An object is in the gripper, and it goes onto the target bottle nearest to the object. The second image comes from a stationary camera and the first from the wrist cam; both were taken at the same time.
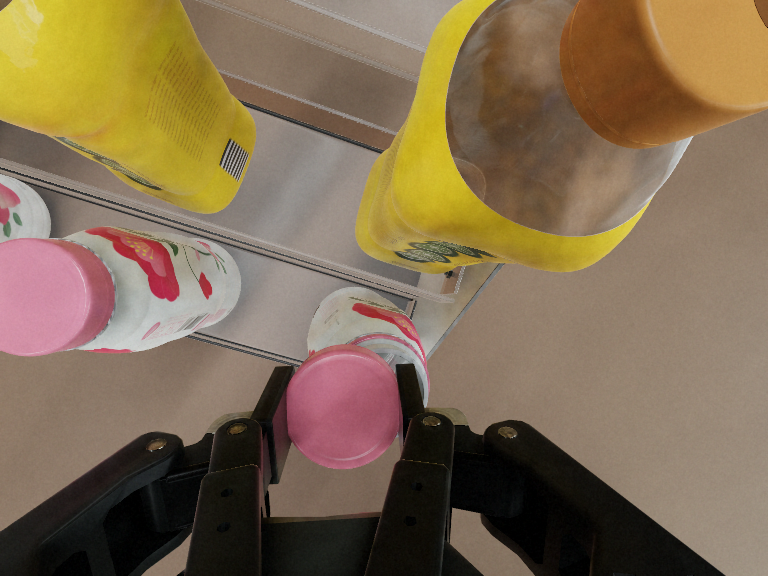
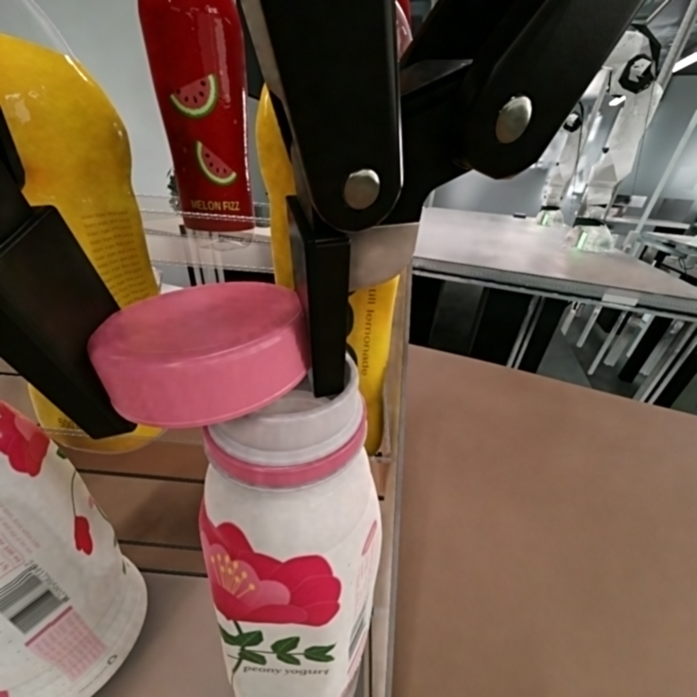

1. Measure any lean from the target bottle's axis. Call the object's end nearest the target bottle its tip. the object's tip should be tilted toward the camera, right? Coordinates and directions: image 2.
no

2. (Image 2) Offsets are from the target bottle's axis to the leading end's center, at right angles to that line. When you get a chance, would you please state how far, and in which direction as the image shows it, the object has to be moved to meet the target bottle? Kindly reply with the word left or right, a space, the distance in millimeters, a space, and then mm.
right 14.0 mm

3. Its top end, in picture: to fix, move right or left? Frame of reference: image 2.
right

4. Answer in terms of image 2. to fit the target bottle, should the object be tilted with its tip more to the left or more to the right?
left

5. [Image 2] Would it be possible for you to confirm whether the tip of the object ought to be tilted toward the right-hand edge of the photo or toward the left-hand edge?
It ought to be tilted toward the left-hand edge.
